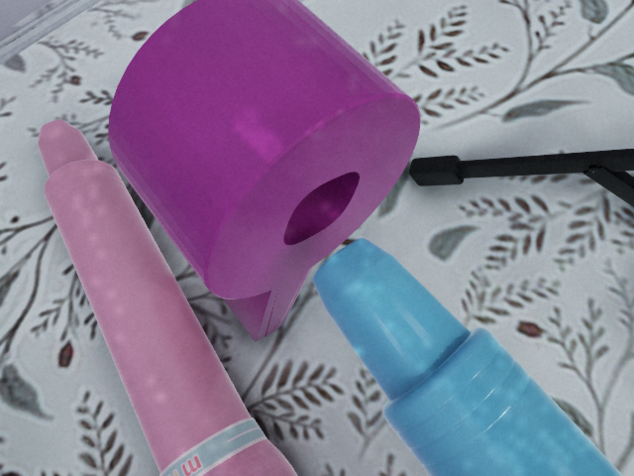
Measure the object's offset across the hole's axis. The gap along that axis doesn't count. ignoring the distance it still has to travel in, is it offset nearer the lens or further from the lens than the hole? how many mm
nearer the lens, 5.9 mm
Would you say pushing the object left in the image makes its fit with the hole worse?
Yes
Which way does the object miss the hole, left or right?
left
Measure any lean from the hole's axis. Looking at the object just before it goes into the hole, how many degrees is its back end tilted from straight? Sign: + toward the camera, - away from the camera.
-5.1°
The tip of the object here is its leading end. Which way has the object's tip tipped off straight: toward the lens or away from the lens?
Toward the lens, by 5.1°.
